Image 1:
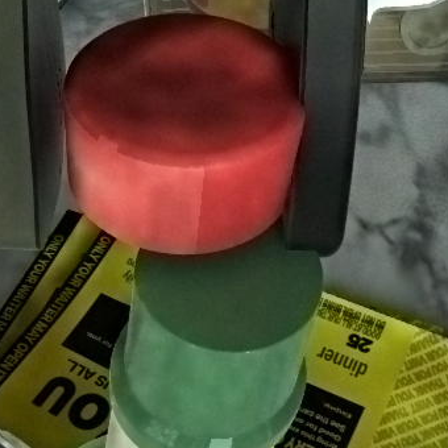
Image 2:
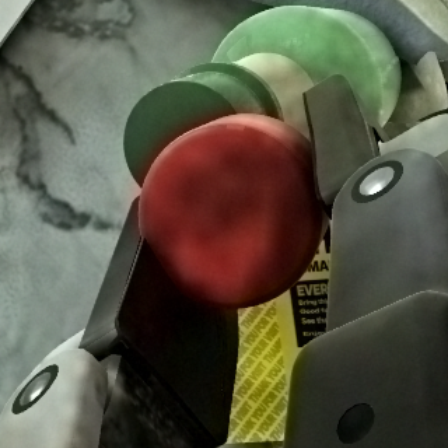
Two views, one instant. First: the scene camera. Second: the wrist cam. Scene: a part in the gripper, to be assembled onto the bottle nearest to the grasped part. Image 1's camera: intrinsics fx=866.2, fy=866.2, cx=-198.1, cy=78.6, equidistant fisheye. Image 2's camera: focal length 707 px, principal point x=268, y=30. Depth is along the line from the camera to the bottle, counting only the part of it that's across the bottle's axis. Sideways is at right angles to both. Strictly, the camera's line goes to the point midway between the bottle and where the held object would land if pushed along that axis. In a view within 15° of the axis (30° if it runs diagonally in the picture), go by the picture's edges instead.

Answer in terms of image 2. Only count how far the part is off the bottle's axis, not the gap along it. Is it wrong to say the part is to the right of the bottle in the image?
No

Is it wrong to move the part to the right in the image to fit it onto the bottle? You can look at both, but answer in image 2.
Yes

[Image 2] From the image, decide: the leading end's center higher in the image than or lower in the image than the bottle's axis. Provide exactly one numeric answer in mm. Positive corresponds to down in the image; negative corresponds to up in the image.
7.1

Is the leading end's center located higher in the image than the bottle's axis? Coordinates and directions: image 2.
no
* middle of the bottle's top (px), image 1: x=230, y=270
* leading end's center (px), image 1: x=181, y=168
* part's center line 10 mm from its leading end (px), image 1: x=184, y=100
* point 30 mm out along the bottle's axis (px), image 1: x=260, y=34
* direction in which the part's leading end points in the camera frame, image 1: [0.24, 0.78, 0.57]
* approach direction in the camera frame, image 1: [0.24, 0.79, 0.57]
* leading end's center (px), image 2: x=247, y=196
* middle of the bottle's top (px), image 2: x=183, y=145
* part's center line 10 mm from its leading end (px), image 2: x=232, y=213
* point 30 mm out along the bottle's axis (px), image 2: x=104, y=186
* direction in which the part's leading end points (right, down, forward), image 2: [0.19, 0.00, 0.98]
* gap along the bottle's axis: 2.9 mm
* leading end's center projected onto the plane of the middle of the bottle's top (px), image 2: x=252, y=192
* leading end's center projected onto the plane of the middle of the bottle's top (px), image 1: x=179, y=186
